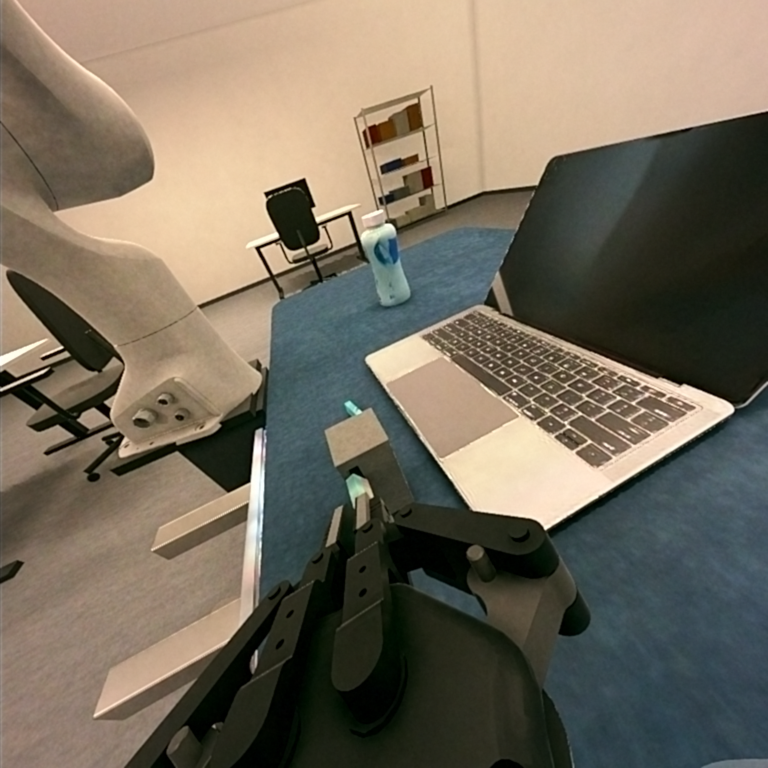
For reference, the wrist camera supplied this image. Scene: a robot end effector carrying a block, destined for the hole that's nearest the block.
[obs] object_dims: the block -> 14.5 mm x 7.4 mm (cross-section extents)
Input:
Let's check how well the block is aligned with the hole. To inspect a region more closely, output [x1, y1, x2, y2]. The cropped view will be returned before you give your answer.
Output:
[300, 440, 400, 540]
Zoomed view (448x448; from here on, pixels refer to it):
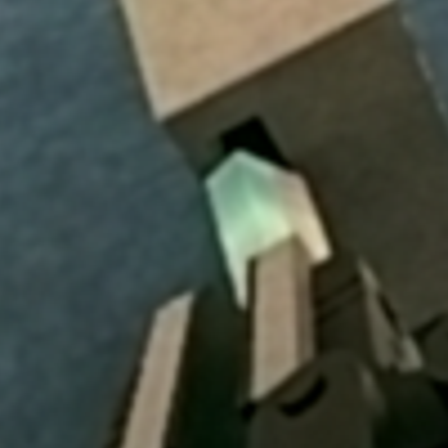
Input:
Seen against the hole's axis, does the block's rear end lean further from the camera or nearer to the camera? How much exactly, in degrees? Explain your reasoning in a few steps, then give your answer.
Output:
If it were straight, the block would be seen about 52° from end-on
It's seen about 51° from end-on
Its rear end leans 52 - 51 = 1° nearer to the camera, so its leading end points further from the camera
=> Nearer, 1°
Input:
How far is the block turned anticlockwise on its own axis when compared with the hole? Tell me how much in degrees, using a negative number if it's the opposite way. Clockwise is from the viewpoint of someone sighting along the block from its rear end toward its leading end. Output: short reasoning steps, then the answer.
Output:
Across its leading end, its midline runs from [239, 195] to [270, 163]
Matched to the hole, that would run from [232, 190] to [276, 168]
So it's rolled about 27° anticlockwise
=> 27
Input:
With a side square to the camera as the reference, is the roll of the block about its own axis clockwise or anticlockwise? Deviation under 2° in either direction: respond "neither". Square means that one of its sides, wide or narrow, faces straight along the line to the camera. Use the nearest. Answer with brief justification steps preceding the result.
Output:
Across its leading end, its midline runs from [239, 195] to [270, 163]
Square to the camera, that would run from [231, 188] to [277, 170]
So it's rolled about 35° anticlockwise
=> Anticlockwise
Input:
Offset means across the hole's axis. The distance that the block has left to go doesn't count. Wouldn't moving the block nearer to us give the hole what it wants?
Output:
Yes
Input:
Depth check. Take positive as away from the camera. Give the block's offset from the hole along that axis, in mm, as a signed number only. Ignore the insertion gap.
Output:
+4.4
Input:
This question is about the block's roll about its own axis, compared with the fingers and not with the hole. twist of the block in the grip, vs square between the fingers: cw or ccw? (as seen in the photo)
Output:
ccw
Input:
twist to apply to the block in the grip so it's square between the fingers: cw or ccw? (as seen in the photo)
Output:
cw
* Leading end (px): [254, 179]
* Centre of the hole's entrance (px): [249, 157]
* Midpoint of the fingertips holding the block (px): [268, 360]
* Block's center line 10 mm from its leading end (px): [271, 231]
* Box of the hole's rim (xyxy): [203, 112, 292, 199]
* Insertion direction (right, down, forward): [-0.36, -0.49, 0.79]
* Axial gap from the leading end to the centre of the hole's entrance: 0.8 mm
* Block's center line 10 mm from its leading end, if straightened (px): [273, 231]
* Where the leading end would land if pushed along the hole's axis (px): [253, 175]
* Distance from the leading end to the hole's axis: 4.4 mm
